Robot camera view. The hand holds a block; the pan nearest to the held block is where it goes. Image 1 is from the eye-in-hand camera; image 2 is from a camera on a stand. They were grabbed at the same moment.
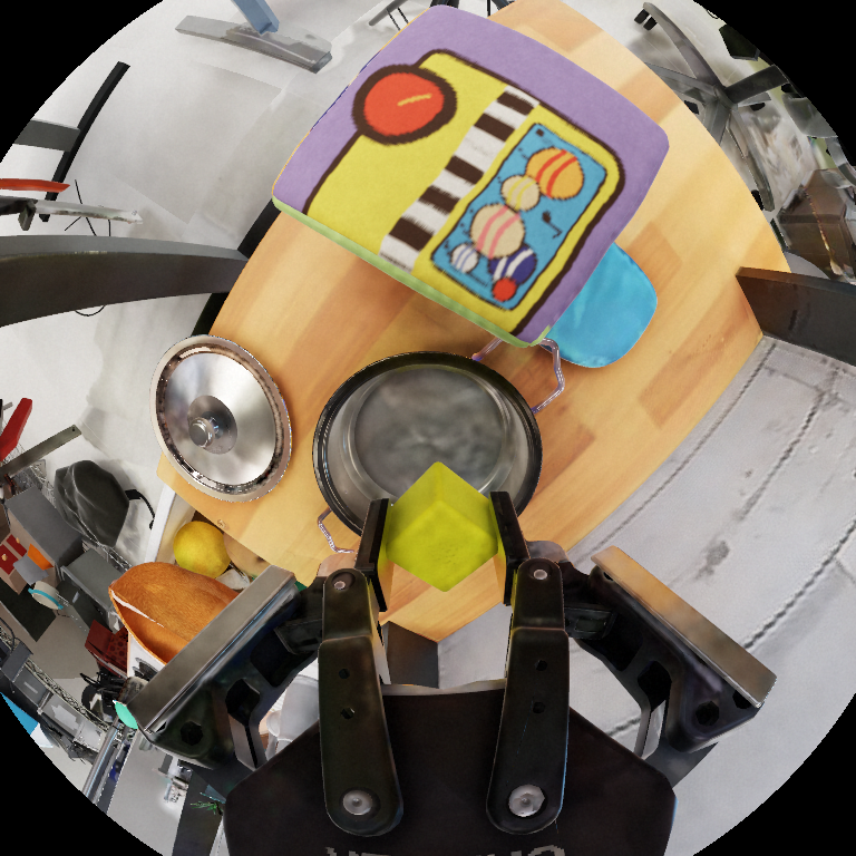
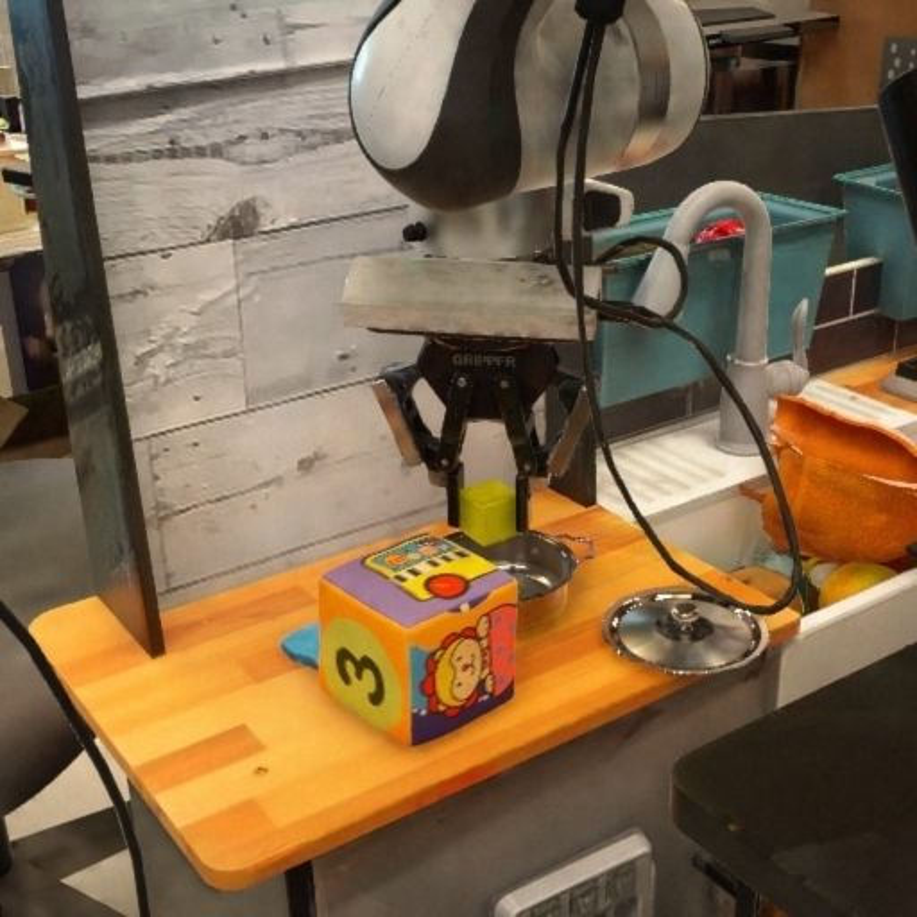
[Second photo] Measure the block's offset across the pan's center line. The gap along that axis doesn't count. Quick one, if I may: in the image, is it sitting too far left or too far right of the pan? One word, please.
left
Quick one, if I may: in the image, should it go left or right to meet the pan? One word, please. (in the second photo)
right
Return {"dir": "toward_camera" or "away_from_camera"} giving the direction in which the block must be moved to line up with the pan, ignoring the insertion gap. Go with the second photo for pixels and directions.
{"dir": "toward_camera"}
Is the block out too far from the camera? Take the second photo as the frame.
Yes
